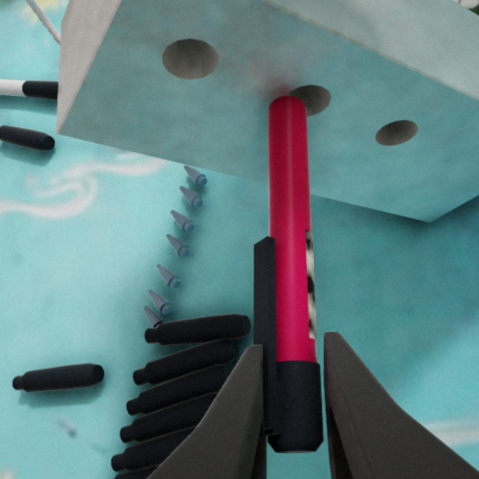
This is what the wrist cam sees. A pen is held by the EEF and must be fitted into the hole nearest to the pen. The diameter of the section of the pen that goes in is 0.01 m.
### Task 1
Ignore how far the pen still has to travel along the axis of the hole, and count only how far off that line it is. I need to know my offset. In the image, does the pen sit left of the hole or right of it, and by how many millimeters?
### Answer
Left of it, 5.4 mm

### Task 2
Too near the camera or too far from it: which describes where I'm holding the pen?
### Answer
Too near the camera.

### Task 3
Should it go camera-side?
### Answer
No.

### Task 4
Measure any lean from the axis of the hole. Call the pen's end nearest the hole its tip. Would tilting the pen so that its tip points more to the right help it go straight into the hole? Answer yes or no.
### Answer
no

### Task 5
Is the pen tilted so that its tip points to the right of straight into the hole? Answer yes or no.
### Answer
yes
